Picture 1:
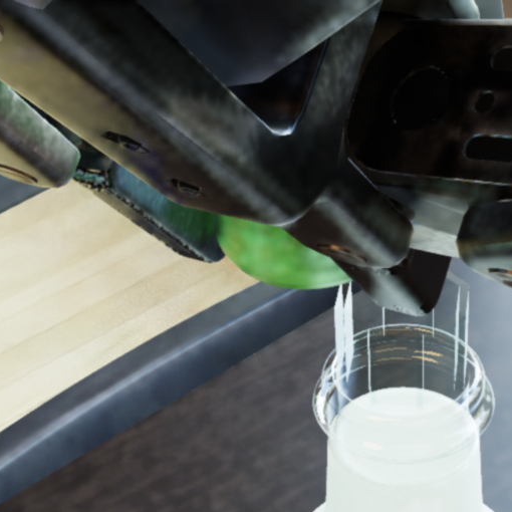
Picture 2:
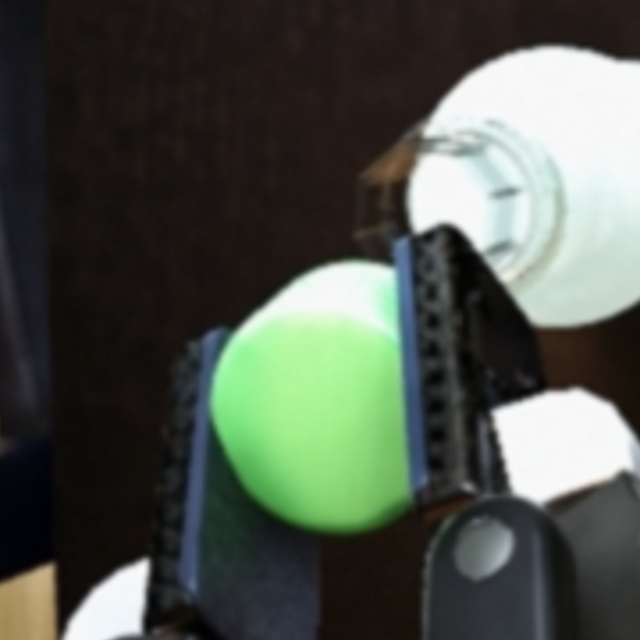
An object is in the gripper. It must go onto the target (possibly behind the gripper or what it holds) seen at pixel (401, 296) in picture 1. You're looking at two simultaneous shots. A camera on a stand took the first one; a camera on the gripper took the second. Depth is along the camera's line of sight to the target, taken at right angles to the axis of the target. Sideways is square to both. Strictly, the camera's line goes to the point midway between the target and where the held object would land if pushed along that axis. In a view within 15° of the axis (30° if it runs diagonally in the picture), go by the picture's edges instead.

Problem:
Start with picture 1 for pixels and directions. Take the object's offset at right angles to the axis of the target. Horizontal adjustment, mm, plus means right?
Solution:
12.2 mm
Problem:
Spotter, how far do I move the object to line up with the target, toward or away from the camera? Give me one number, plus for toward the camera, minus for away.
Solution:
-10.2 mm
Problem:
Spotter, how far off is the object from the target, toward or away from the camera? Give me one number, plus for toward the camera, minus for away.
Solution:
+10.2 mm
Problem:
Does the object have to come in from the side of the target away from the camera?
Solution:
No
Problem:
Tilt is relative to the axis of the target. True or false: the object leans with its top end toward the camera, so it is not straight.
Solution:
True
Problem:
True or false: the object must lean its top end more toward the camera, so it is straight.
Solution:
False
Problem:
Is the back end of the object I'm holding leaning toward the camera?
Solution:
Yes.
